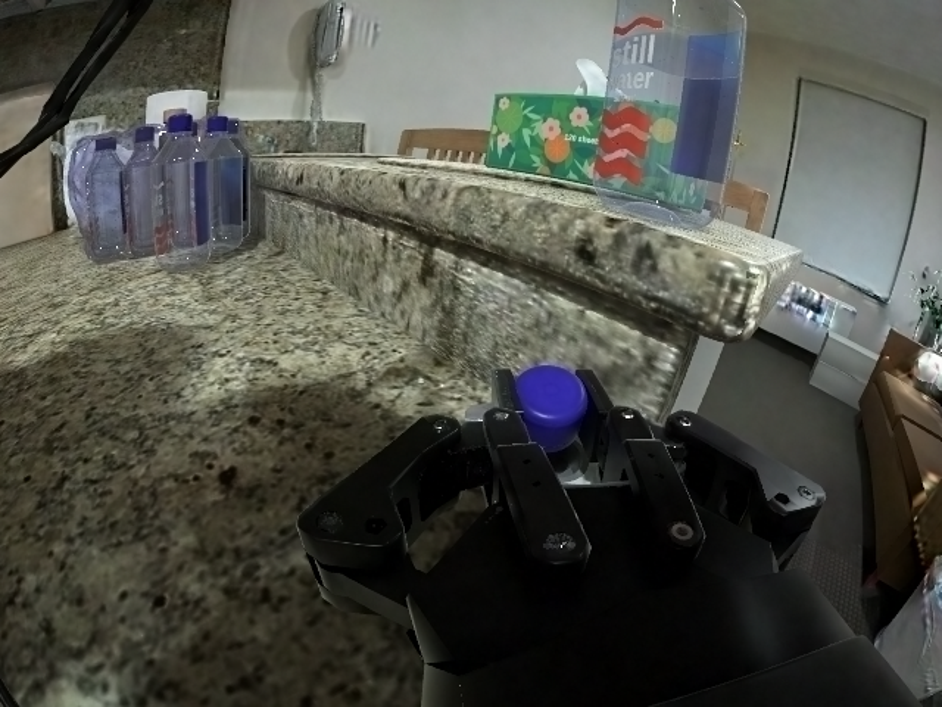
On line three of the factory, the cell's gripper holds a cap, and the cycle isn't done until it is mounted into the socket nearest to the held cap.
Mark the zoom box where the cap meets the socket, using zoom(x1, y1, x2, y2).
zoom(460, 370, 630, 540)
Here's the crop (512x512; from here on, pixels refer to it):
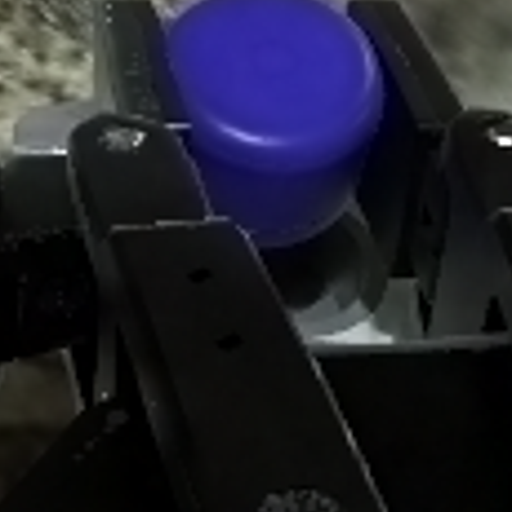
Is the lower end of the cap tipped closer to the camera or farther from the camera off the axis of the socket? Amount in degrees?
19 degrees farther
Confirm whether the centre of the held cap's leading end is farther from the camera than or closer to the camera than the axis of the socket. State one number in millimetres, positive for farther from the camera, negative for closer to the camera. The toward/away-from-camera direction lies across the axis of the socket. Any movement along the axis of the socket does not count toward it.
-3.5
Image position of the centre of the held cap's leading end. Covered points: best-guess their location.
(250, 157)
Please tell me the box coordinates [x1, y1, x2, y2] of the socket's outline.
[162, 187, 367, 324]
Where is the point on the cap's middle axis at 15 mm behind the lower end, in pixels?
(267, 88)
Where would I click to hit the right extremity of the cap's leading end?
(355, 184)
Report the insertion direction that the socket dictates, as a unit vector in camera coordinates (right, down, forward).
[-0.12, 0.88, 0.45]
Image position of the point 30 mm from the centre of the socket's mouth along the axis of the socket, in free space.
(315, 79)
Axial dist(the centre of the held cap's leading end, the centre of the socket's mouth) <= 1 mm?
No
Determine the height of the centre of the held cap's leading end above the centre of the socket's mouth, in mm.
17.8
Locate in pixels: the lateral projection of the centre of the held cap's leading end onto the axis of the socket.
(294, 153)
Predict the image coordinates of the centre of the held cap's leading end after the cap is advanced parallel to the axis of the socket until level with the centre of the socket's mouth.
(224, 256)
